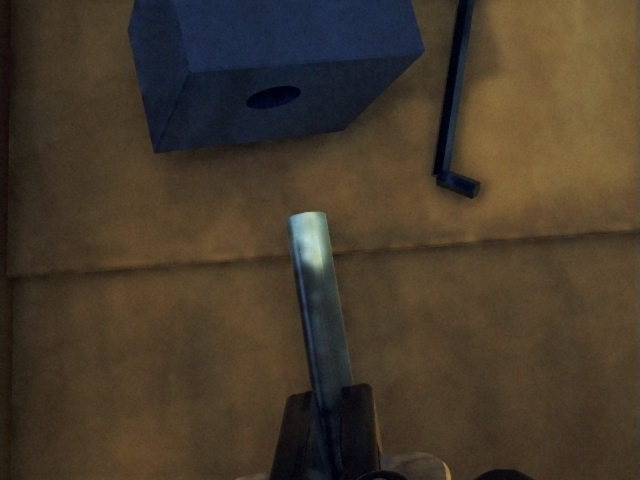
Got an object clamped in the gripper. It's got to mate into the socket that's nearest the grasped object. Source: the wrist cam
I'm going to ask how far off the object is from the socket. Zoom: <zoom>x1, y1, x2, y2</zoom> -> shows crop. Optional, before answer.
<zoom>100, 50, 480, 430</zoom>
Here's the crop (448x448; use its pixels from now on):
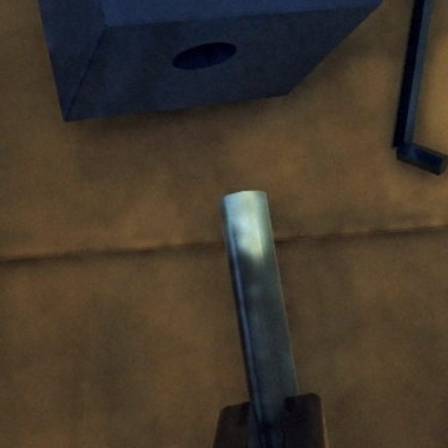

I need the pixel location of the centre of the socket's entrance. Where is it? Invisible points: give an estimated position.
x=204, y=56

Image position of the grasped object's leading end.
x=242, y=196

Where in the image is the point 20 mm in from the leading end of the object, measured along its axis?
x=257, y=292

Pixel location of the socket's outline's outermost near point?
x=201, y=44

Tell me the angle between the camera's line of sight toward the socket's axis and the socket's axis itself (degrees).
70

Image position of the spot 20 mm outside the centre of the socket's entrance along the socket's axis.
x=226, y=147

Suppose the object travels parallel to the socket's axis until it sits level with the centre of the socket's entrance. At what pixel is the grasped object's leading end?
x=208, y=58

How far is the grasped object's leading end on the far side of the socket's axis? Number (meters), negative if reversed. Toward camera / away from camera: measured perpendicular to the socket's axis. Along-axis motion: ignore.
0.0018

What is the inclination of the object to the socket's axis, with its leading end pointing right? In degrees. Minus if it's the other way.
4

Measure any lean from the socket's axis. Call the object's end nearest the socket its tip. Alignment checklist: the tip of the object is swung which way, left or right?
right

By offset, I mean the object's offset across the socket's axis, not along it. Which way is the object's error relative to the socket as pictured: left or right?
Right

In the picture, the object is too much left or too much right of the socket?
Too much right

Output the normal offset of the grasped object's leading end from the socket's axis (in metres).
0.0020
